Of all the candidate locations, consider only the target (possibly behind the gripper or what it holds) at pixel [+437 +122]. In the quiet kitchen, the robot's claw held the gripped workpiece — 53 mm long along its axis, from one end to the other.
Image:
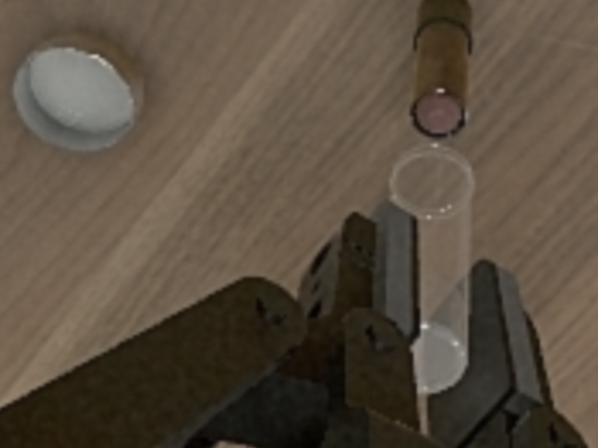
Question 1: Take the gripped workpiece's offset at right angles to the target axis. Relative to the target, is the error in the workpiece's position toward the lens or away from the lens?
Toward the lens

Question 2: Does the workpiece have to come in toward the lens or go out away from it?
out

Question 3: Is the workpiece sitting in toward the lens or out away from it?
in
